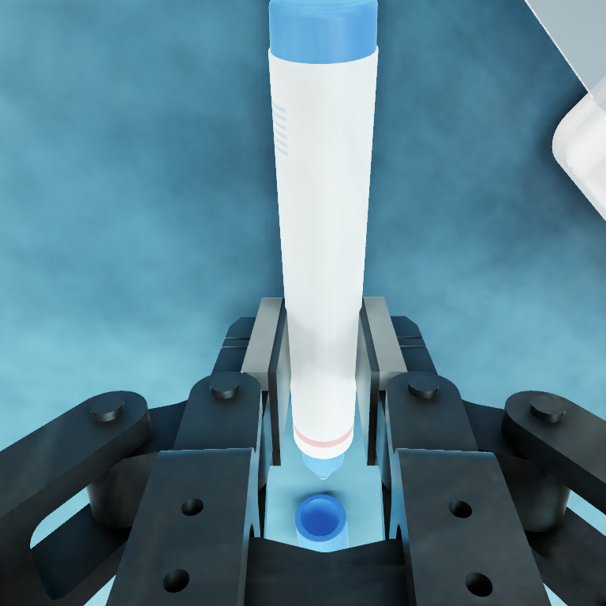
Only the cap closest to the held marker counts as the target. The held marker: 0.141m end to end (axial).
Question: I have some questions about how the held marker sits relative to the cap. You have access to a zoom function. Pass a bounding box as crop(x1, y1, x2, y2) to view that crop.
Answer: crop(250, 400, 400, 550)
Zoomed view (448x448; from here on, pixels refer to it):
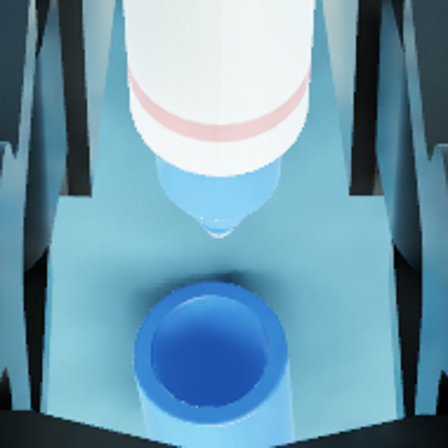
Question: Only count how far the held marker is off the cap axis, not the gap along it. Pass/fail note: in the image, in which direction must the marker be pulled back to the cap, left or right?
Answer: Left
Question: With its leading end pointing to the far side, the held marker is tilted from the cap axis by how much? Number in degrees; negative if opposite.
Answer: 5
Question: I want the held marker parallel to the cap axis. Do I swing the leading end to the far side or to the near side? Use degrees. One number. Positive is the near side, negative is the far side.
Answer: 5
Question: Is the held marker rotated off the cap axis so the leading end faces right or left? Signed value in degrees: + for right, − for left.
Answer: -4
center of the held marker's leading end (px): (218,232)
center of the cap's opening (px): (209,350)
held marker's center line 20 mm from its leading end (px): (218,130)
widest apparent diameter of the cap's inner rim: 115 px
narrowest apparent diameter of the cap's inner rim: 107 px
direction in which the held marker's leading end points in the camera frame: [0.03, 0.75, 0.66]
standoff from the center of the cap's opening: 24 mm
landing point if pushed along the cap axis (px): (233,348)
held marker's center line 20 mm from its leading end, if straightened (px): (204,118)
